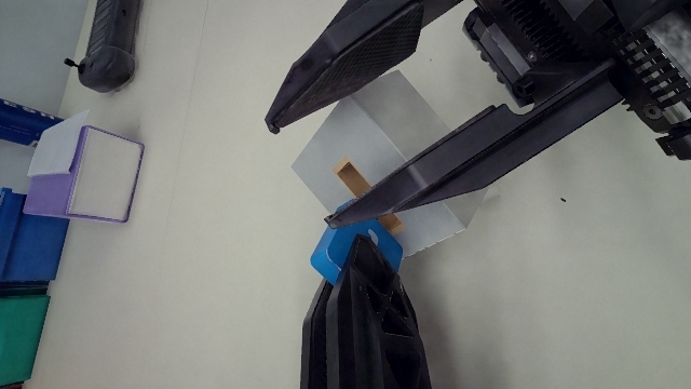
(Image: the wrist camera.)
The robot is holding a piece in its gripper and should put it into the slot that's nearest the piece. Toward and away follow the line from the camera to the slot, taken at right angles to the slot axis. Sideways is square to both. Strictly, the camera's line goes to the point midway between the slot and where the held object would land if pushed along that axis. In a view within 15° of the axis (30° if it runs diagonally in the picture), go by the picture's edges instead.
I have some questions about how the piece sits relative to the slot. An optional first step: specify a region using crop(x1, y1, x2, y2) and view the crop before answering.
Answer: crop(280, 90, 480, 290)
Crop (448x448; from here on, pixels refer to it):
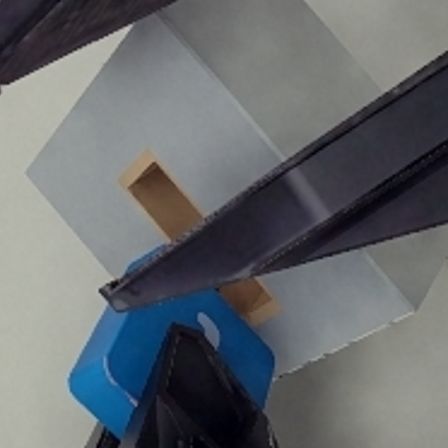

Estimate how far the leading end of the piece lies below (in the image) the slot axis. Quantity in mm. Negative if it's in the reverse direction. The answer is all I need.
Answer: 9.6

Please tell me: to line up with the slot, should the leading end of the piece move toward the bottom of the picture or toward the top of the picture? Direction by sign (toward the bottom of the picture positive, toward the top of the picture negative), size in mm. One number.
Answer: -9.6

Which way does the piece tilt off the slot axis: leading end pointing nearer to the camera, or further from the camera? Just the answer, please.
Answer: further

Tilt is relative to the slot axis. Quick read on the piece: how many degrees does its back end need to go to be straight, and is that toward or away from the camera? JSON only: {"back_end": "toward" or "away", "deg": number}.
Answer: {"back_end": "away", "deg": 5}

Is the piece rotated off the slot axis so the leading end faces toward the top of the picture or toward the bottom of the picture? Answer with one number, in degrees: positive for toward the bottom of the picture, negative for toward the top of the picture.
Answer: -15

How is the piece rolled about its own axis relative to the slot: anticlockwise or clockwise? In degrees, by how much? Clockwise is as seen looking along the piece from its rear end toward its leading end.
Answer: clockwise, 9°

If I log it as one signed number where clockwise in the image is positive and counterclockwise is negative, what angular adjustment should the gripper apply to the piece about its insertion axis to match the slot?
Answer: -9°
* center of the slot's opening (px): (197, 242)
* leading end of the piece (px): (206, 307)
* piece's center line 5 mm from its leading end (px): (199, 325)
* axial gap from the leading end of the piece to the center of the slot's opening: 3.9 mm
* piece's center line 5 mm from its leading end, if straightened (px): (192, 321)
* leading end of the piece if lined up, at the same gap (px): (186, 252)
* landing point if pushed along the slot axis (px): (216, 296)
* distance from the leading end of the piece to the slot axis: 11.6 mm
